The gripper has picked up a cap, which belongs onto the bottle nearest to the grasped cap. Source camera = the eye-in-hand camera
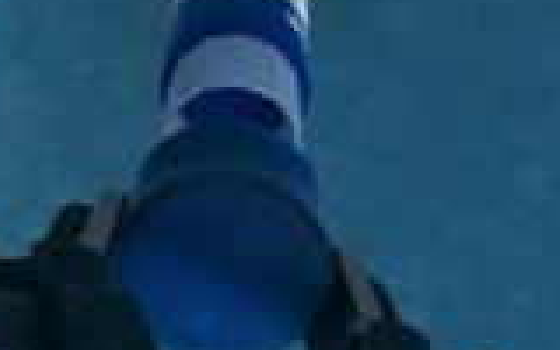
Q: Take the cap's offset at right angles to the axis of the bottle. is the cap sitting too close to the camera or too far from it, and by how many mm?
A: too close to the camera, 3 mm

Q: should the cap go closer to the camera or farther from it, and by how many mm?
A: farther from the camera, 3 mm

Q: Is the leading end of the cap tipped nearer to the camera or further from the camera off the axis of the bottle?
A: further

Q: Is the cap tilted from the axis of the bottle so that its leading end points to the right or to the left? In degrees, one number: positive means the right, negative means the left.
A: 0
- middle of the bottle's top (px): [231, 144]
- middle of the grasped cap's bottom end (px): [226, 206]
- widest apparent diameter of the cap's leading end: 190 px
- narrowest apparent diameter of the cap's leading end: 165 px
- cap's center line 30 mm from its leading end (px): [222, 275]
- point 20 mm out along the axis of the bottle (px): [228, 185]
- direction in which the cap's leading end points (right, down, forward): [0.03, -0.54, 0.84]
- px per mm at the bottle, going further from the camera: 3.1
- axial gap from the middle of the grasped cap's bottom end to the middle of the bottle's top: 34 mm
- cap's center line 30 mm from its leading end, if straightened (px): [221, 287]
